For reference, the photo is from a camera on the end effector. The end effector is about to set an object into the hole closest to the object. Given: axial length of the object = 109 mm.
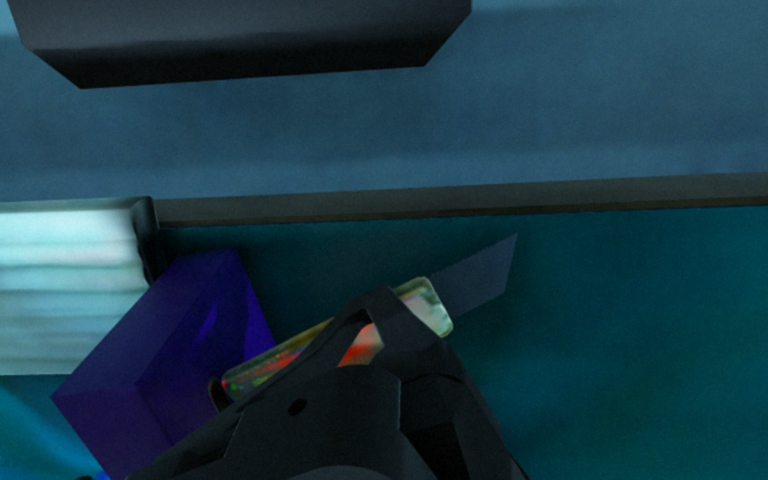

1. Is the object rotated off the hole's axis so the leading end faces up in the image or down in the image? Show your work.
Leading end at (239, 400)
50 mm back along its center line: (367, 337)
If it were straight, that would be at (381, 382)
The difference has a component of 45.7 px up in the image
At about 3.11 px/mm, that's 45.7 / 3.11 = 14.7 mm
Its back end leans asin(14.7 / 50) = 17° that way, so its leading end points down in the image
Answer: down
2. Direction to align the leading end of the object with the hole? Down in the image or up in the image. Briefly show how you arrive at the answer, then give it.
Leading end at (239, 400), hole at (226, 410)
Gap along the axis ≈ 5.1 mm
Pushed straight in, it lands at (226, 402)
Its miss has a component of 8.3 px up in the image
Scale that way ≈ 3.06 px/mm
Offset = 8.3 / 3.06 = 2.7 mm
Answer: down
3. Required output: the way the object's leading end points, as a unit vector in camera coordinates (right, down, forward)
[-0.89, 0.46, 0.10]
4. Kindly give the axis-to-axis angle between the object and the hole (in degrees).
17 deg
